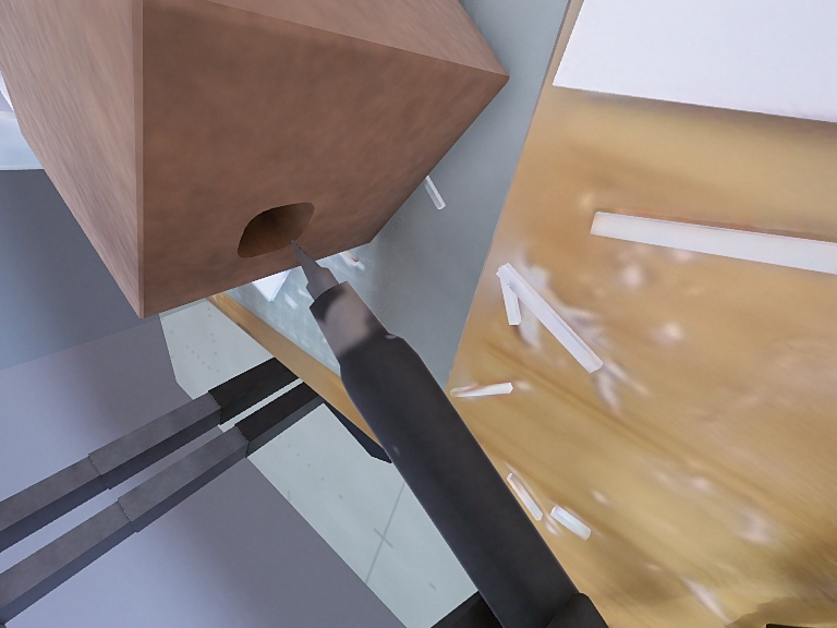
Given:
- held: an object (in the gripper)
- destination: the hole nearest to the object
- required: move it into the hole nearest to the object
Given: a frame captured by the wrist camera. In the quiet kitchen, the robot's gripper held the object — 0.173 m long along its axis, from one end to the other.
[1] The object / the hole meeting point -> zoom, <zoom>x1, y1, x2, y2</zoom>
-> <zoom>170, 180, 420, 430</zoom>
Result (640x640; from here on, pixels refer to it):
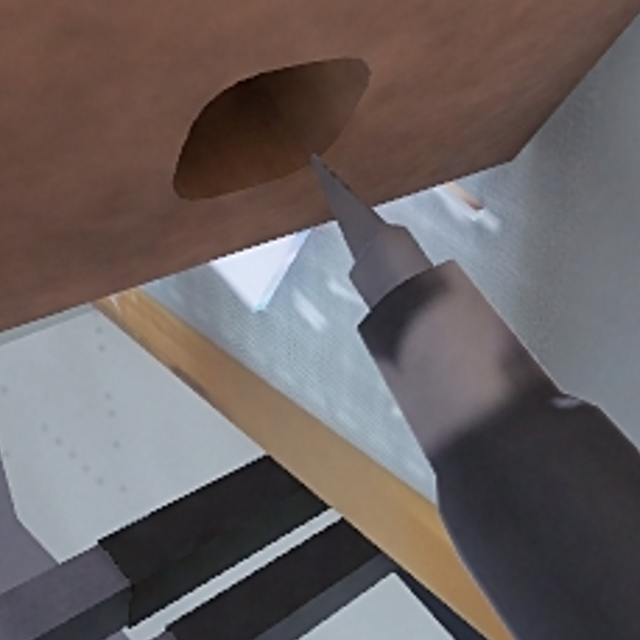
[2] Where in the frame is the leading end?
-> (312, 156)
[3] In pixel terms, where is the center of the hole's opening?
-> (273, 131)
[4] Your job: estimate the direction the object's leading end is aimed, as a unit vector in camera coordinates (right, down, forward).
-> [-0.56, -0.83, -0.01]
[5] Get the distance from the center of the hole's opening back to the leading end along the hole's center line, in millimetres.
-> 1.1 mm
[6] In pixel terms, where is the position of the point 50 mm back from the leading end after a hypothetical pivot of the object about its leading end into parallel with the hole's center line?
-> (600, 595)
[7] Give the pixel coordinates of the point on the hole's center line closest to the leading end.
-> (280, 141)
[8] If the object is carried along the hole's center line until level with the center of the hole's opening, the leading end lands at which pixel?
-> (305, 146)
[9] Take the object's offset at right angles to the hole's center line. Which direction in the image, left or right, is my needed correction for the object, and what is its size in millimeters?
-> Left, 1.7 mm
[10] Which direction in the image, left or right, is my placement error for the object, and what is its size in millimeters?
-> Right, 1.7 mm
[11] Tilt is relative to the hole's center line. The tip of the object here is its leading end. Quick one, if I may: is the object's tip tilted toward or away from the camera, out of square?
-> Toward
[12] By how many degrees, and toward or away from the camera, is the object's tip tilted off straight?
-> 1.6 degrees, toward the camera.
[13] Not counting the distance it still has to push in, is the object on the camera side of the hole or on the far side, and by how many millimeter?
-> On the far side, 6.2 mm.
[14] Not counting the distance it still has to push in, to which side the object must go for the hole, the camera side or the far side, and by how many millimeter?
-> To the camera side, 6.2 mm.
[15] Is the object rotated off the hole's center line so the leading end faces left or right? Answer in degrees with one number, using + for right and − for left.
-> -0.6
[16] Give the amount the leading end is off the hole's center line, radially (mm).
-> 6.5 mm
